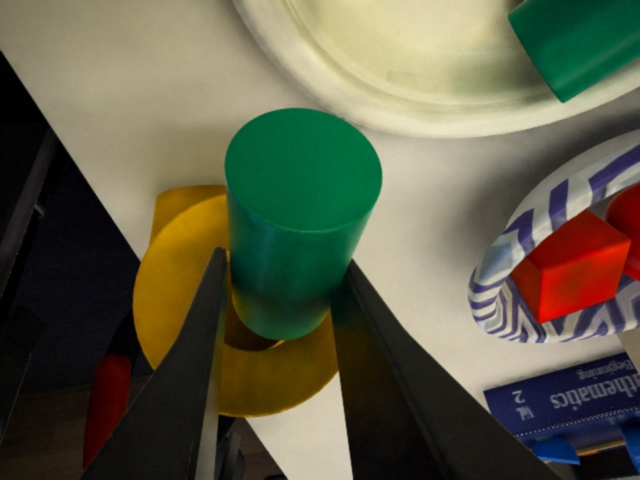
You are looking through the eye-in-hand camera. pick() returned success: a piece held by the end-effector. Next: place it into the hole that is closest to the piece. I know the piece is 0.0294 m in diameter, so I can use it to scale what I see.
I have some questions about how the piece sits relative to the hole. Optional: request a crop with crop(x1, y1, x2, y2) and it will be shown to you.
crop(180, 150, 450, 420)
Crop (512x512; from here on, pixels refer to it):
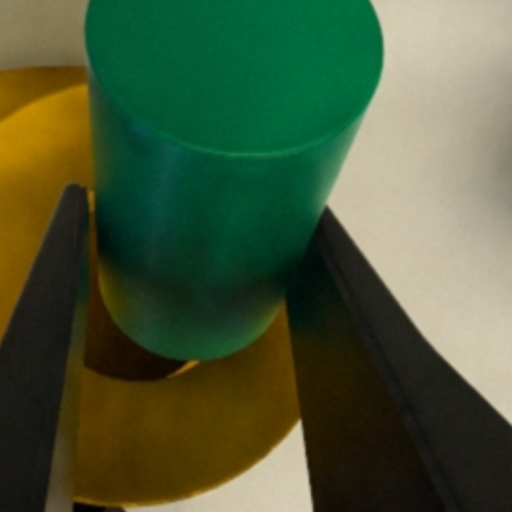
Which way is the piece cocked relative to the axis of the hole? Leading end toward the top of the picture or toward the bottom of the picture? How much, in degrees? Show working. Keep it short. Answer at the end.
Leading end at (193,270)
50 mm back along its center line: (227,85)
If it were straight, that would be at (290,185)
The difference has a component of 100.2 px toward the top of the picture
At about 8.98 px/mm, that's 100.2 / 8.98 = 11.2 mm
Its back end leans asin(11.2 / 50) = 13° that way, so its leading end points toward the bottom of the picture
So: down, 13°
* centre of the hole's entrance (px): (141,277)
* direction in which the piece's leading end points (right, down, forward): [-0.14, 0.50, 0.86]
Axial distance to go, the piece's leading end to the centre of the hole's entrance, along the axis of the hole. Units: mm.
Can't tell exactly from nearly end-on: roughly 0 to 14 mm. A look from the side would help.
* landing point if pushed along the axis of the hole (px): (187,275)
